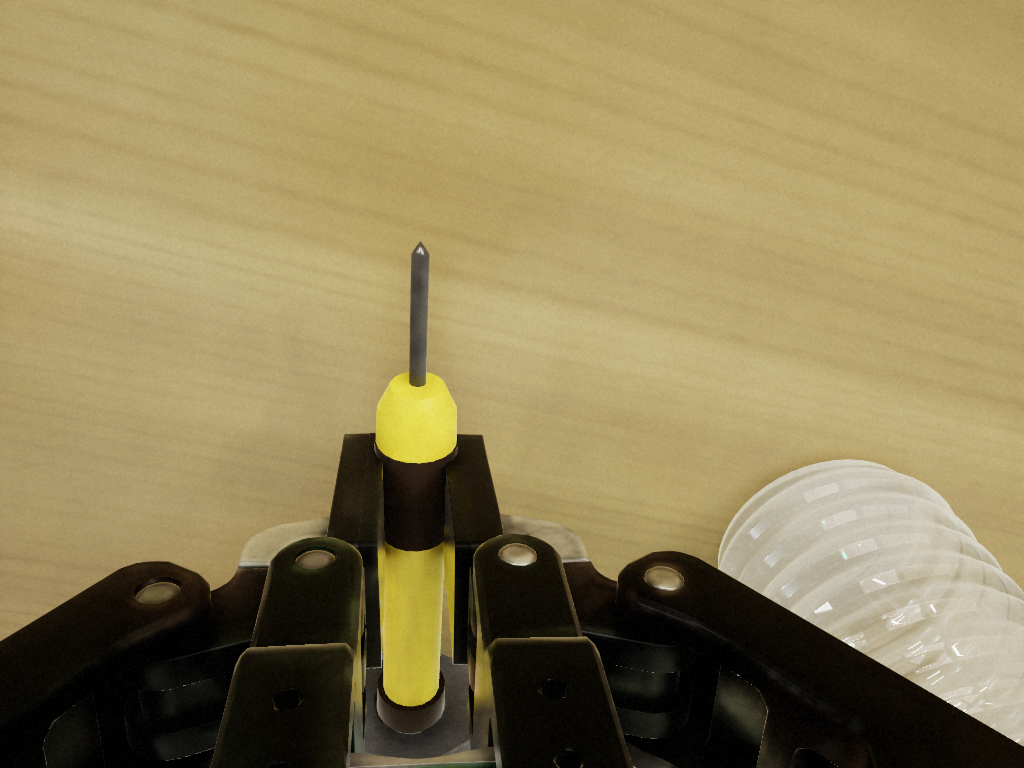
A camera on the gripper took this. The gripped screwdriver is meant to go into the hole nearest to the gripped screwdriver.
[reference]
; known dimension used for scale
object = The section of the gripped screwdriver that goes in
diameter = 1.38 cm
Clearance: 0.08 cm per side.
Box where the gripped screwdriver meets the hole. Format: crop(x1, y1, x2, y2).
crop(240, 488, 520, 768)
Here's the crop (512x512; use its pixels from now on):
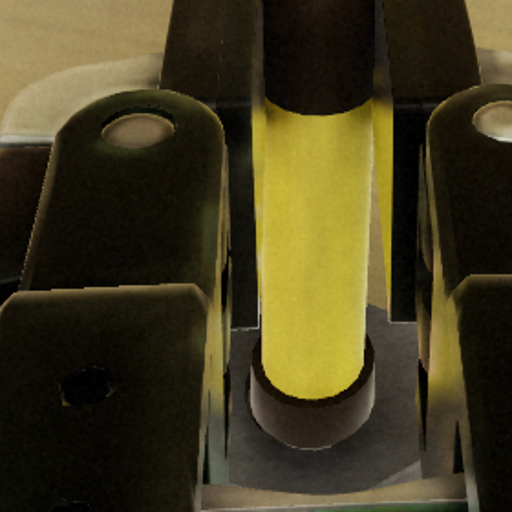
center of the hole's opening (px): (310, 390)
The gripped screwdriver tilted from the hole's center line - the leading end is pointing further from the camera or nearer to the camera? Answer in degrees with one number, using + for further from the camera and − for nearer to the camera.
0.7
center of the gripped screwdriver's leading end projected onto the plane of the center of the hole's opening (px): (311, 425)
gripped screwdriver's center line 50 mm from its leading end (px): (319, 70)
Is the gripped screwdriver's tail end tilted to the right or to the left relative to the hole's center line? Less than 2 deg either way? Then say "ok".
ok
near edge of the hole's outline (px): (308, 446)
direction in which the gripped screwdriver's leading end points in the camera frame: [-0.07, 0.86, 0.51]
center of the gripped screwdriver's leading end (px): (312, 412)
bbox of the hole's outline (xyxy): [244, 338, 376, 445]
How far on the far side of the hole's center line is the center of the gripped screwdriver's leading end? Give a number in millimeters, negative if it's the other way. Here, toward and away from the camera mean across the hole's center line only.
-5.0
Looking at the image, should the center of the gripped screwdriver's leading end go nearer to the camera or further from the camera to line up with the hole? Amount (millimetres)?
further, 5.0 mm
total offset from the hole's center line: 5.0 mm
